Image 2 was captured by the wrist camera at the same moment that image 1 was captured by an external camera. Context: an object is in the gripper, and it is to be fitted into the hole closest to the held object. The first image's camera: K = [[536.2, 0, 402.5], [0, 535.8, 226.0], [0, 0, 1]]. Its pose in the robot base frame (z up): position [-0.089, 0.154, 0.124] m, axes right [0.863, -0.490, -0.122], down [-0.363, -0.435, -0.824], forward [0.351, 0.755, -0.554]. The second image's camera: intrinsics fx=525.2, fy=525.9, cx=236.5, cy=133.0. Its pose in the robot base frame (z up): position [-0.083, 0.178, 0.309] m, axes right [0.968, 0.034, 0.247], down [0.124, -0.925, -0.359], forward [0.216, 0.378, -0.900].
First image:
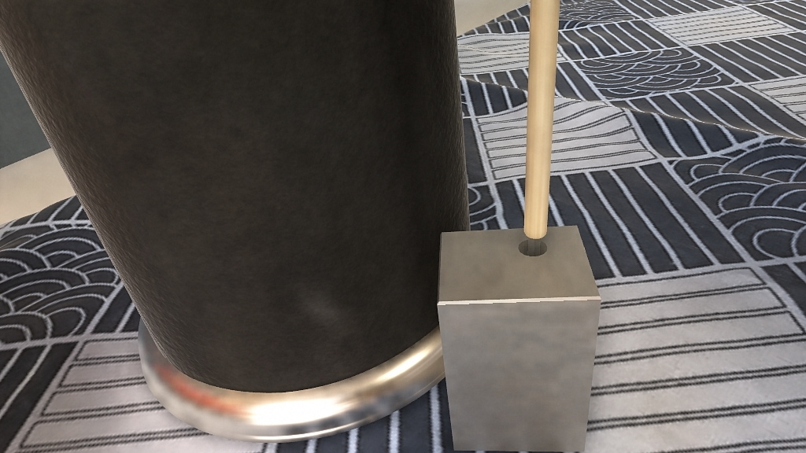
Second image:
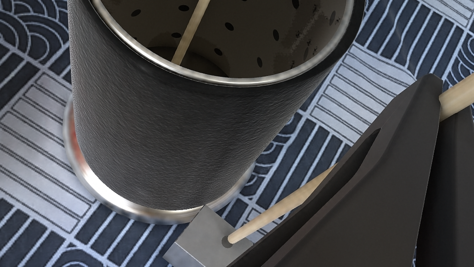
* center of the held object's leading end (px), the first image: (535, 233)
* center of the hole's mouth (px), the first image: (532, 247)
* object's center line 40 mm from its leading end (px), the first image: (542, 55)
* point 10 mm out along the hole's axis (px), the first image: (533, 209)
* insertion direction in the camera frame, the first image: [0.12, 0.82, 0.55]
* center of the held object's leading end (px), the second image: (232, 238)
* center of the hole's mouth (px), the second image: (227, 241)
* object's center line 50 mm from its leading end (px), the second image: (260, 221)
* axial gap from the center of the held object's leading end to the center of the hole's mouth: 2.4 mm
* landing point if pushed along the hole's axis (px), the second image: (231, 239)
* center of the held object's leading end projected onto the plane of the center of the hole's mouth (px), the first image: (535, 242)

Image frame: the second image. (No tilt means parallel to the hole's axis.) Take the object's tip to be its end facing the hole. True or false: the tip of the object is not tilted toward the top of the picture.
False

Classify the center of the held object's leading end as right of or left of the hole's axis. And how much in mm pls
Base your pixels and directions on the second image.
right, 1.7 mm

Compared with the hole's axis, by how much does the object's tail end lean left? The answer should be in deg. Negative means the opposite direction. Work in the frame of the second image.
0

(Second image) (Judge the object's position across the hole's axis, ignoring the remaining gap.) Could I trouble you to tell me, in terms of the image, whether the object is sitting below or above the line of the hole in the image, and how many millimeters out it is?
Above, 1.1 mm

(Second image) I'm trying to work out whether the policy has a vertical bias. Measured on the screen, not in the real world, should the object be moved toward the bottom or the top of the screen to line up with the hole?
Bottom
